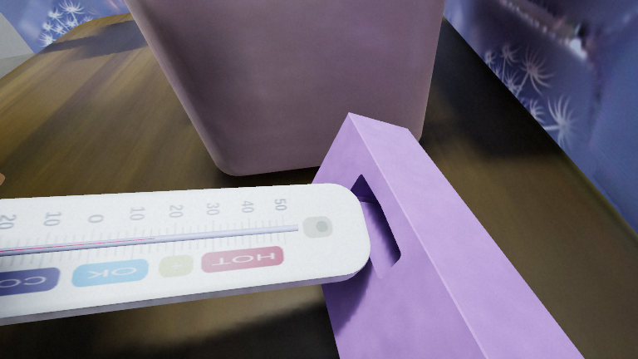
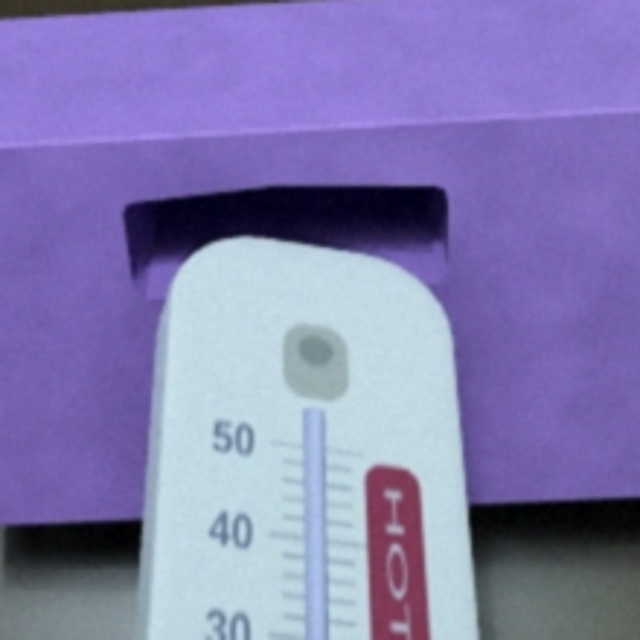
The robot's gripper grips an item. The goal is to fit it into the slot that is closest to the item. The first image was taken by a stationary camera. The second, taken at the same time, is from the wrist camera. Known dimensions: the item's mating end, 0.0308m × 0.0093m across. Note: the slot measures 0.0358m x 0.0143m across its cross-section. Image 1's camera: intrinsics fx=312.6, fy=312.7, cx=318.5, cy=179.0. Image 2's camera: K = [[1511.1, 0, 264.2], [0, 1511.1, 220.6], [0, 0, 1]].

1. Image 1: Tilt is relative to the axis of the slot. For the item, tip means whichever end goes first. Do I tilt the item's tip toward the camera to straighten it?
No.

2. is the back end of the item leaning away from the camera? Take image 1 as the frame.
yes

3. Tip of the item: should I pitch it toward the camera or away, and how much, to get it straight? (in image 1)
Away, 12°

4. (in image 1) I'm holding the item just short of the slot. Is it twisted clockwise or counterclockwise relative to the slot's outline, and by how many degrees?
Clockwise, 17 degrees.

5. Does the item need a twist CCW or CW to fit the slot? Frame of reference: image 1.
It needs a 17° twist CCW.

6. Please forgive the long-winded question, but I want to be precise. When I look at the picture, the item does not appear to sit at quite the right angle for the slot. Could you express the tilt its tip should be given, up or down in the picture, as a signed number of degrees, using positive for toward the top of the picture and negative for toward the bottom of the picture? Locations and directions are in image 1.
-10°

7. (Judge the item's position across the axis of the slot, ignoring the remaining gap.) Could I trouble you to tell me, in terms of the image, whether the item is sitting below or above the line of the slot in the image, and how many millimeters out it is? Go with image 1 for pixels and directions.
Below, 2.5 mm
